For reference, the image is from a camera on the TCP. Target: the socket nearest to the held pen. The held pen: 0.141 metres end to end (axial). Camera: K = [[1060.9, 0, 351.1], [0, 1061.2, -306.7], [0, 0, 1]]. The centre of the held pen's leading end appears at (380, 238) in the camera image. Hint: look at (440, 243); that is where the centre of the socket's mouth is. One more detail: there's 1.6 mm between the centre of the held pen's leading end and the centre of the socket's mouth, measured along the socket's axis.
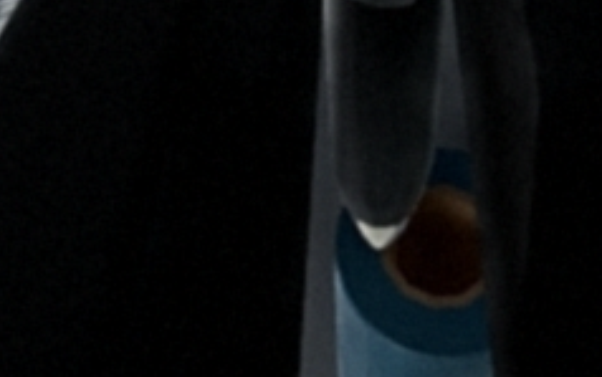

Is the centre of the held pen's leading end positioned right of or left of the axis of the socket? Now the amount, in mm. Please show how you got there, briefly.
Leading end at (380, 238), socket at (440, 243)
Gap along the axis ≈ 1.6 mm
Pushed straight in, it lands at (380, 245)
Its miss has a component of 60.1 px left
Scale that way ≈ 8.36 px/mm
Offset = 60.1 / 8.36 = 7.2 mm
Answer: left, 7.2 mm

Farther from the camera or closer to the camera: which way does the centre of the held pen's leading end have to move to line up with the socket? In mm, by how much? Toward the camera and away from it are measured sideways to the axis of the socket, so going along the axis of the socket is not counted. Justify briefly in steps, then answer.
Leading end at (380, 238), socket at (440, 243)
Gap along the axis ≈ 1.6 mm
Pushed straight in, it lands at (380, 245)
Its miss has a component of 7.3 px closer to the camera
Scale that way ≈ 8.31 px/mm
Offset = 7.3 / 8.31 = 0.9 mm
Answer: farther, 0.9 mm

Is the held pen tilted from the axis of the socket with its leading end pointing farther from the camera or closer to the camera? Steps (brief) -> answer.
If it were straight, the held pen would be seen about 28° from end-on
It's seen about 22° from end-on
Its rear end leans 28 - 22 = 6° closer to the camera, so its leading end points farther from the camera
Answer: farther
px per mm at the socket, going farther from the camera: 8.3
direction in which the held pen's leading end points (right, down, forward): [0.01, 0.75, 0.66]
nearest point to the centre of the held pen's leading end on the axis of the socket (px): (440, 236)
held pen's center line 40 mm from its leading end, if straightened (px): (383, 24)
